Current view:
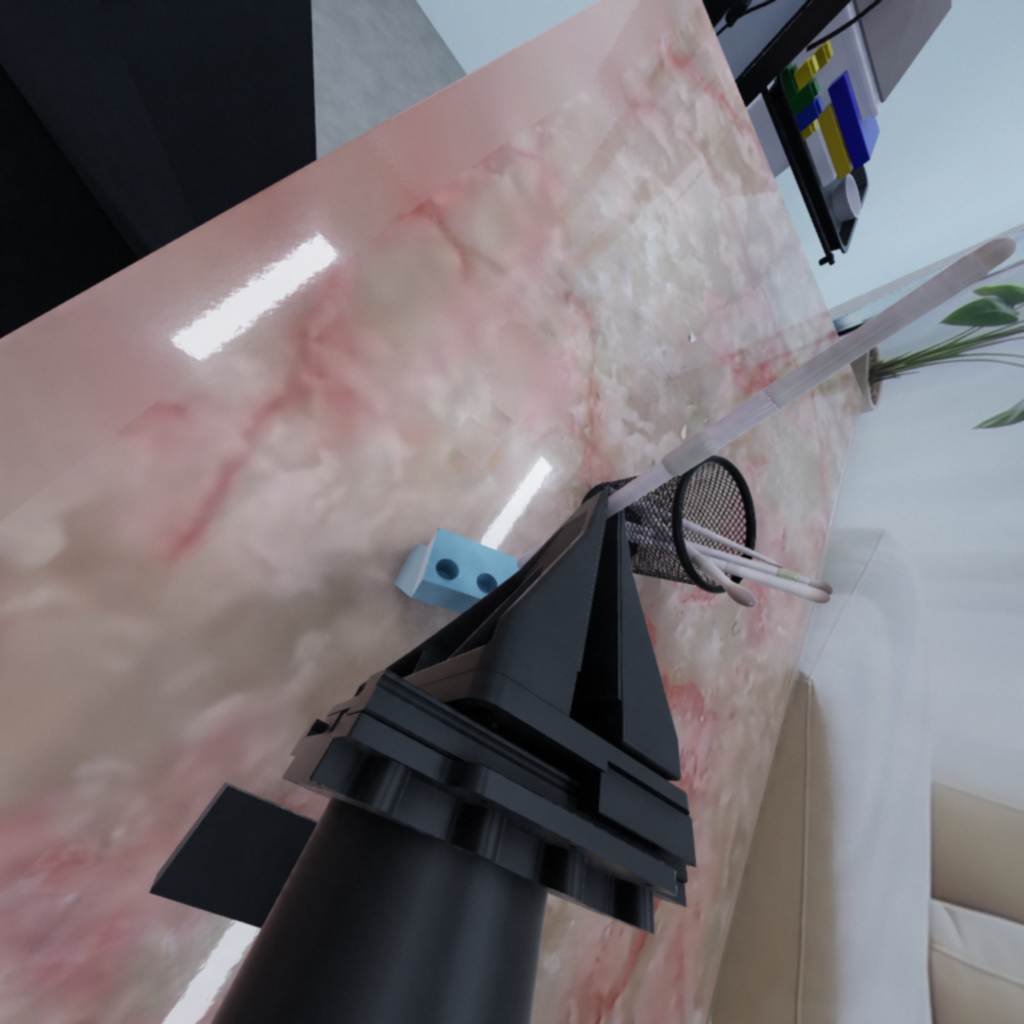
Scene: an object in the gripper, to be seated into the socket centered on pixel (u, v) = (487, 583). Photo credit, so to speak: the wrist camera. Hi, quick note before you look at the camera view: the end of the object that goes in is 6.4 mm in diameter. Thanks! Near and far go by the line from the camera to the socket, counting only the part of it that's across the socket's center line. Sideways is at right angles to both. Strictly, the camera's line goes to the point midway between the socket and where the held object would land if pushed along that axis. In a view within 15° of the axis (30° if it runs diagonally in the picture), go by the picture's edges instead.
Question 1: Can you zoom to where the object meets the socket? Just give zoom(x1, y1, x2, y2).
zoom(450, 520, 550, 620)
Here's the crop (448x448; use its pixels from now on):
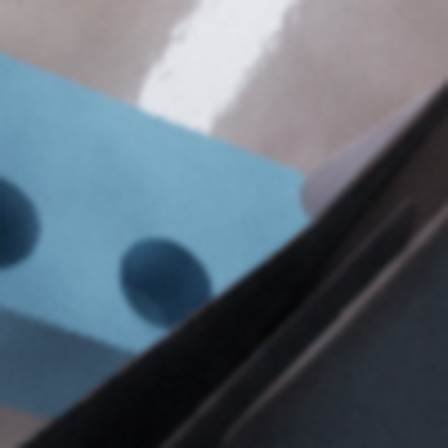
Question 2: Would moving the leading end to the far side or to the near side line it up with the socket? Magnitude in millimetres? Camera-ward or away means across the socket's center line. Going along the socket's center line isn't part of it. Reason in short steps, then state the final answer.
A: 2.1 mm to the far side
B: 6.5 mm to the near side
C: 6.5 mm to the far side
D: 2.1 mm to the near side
Leading end at (310, 208), socket at (166, 284)
Gap along the axis ≈ 17.5 mm
Pushed straight in, it lands at (235, 286)
Its miss has a component of 45.7 px to the far side
Scale that way ≈ 6.98 px/mm
Offset = 45.7 / 6.98 = 6.5 mm
Answer: B
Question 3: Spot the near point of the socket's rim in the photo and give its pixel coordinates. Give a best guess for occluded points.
(137, 314)
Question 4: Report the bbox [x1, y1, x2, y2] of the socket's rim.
[119, 238, 213, 331]
